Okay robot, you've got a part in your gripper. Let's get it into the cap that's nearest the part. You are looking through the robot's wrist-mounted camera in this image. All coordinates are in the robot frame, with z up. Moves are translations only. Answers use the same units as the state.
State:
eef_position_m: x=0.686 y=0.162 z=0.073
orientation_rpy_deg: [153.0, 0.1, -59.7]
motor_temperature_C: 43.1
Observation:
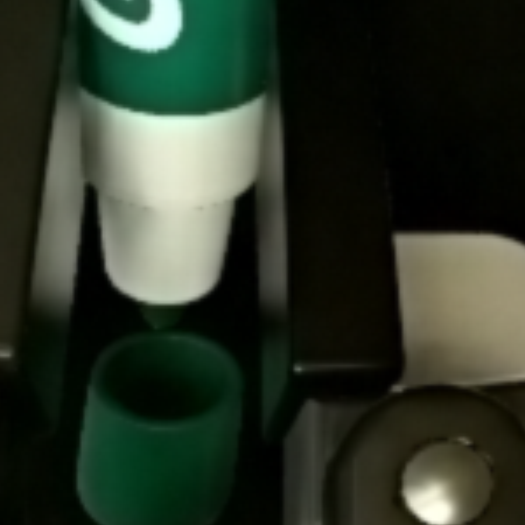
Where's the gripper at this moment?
x=0.686 y=0.162 z=0.073
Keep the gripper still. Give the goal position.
x=0.686 y=0.162 z=0.073
